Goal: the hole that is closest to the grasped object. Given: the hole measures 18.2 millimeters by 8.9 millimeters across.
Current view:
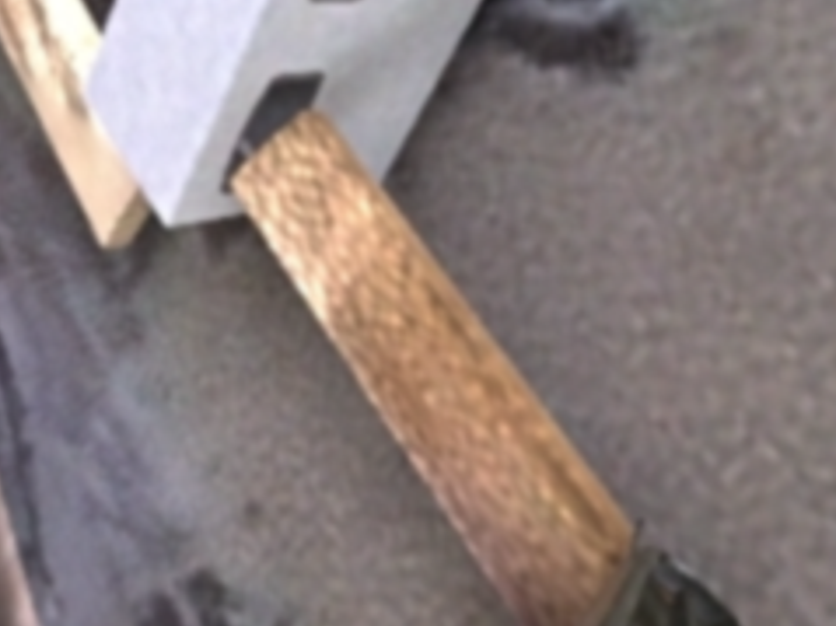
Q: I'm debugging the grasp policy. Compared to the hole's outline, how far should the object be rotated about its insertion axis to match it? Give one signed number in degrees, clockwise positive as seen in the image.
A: -19°
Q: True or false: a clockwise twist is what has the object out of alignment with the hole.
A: True
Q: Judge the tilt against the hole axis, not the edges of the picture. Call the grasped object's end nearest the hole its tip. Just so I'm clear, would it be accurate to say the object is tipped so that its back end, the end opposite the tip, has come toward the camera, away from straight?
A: No
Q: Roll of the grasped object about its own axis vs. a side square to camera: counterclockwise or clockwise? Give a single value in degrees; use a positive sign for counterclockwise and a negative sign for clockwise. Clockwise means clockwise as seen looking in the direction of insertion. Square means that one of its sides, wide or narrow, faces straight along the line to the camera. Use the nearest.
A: 25
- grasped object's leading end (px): [275, 146]
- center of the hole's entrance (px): [269, 134]
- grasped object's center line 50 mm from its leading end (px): [515, 489]
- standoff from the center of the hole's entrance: 0.20 cm
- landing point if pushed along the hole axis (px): [267, 136]
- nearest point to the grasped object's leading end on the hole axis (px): [277, 144]
